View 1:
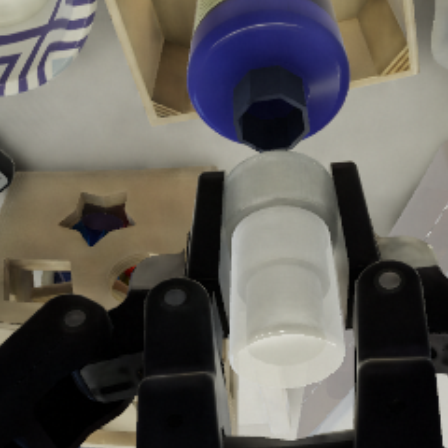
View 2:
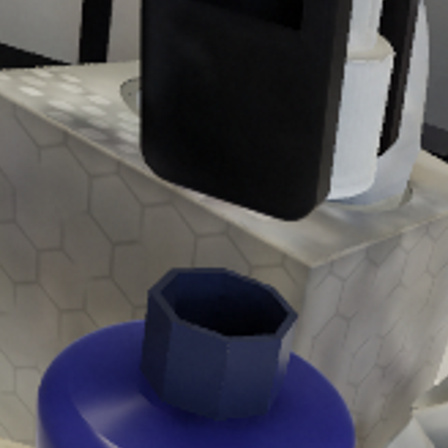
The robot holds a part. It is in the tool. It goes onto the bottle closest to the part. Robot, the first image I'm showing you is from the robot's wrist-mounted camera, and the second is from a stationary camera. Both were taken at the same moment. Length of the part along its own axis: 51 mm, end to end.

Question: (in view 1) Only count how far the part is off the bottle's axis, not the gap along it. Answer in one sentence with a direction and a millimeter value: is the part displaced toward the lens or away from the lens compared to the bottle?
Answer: It is displaced 3 mm away from the lens.
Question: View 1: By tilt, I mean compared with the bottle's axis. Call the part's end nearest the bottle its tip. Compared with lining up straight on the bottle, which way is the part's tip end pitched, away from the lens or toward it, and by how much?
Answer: Away from the lens, 4°
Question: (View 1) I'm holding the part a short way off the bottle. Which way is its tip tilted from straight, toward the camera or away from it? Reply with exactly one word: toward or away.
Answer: away
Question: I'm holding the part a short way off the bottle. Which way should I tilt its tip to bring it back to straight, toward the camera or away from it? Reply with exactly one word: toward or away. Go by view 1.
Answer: toward
